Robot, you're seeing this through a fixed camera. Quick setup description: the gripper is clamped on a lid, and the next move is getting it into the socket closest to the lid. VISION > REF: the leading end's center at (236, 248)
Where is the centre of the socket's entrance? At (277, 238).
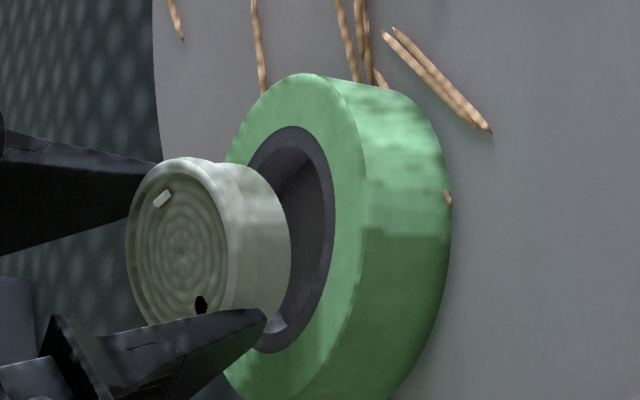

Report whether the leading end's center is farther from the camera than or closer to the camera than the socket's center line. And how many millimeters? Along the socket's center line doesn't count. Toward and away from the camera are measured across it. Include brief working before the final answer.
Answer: Leading end at (236, 248), socket at (277, 238)
Gap along the axis ≈ 10.2 mm
Pushed straight in, it lands at (269, 252)
Its miss has a component of 5.6 px farther from the camera
Scale that way ≈ 1.68 px/mm
Offset = 5.6 / 1.68 = 3.3 mm
Answer: farther, 3.3 mm
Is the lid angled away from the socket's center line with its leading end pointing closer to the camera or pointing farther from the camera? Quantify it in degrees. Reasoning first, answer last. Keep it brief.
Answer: If it were straight, the lid would be seen about 64° from end-on
It's seen about 53° from end-on
Its tail end leans 64 - 53 = 11° closer to the camera, so its leading end points farther from the camera
Answer: farther, 11 degrees
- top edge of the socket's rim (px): (289, 145)
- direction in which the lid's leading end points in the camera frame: [0.75, -0.05, 0.65]
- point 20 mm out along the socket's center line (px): (211, 230)
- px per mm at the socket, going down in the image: 3.6
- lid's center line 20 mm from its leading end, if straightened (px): (169, 240)
